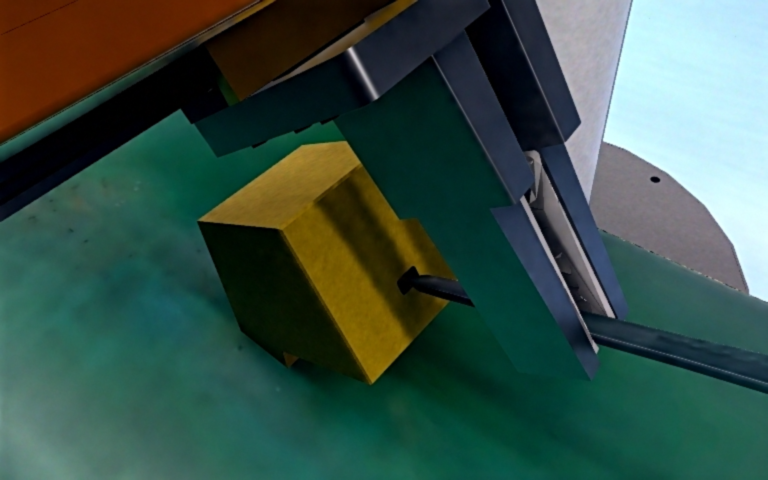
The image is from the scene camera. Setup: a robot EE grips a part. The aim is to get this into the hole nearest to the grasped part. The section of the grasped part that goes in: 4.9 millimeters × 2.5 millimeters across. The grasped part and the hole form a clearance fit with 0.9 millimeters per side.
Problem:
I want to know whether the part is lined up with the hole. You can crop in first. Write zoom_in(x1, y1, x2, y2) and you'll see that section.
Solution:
zoom_in(390, 220, 490, 320)
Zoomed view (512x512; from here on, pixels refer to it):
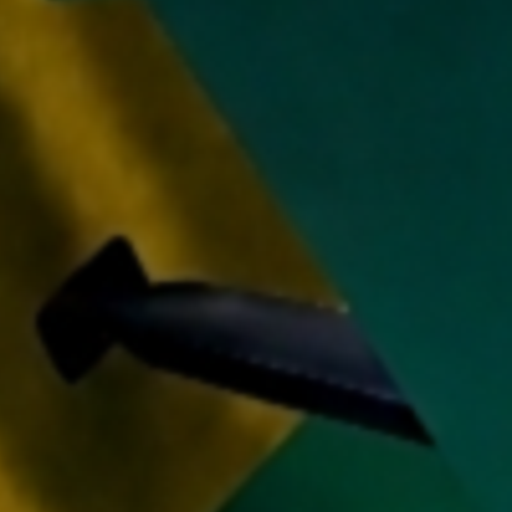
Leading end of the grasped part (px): (100, 306)
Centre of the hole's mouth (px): (95, 308)
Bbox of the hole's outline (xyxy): [29, 226, 159, 391]
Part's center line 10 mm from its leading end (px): (280, 354)
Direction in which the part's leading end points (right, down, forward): [-0.76, -0.17, 0.63]
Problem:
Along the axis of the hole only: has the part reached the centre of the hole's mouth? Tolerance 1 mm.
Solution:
Yes
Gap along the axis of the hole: 0.4 mm
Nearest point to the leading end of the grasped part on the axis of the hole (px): (101, 309)
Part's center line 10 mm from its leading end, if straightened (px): (257, 332)
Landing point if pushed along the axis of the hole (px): (94, 305)
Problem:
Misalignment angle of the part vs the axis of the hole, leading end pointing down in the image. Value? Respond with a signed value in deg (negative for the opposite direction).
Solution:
-4
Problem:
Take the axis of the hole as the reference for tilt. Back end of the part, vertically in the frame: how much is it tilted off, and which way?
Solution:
4°, down
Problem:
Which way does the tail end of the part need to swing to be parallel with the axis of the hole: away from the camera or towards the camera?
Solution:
Towards
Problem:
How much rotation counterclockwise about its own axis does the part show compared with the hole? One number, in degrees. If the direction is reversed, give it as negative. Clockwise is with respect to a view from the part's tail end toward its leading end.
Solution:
0
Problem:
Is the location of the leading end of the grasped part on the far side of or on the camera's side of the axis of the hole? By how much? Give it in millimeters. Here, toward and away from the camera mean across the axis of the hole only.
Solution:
Camera's side, 0.1 mm
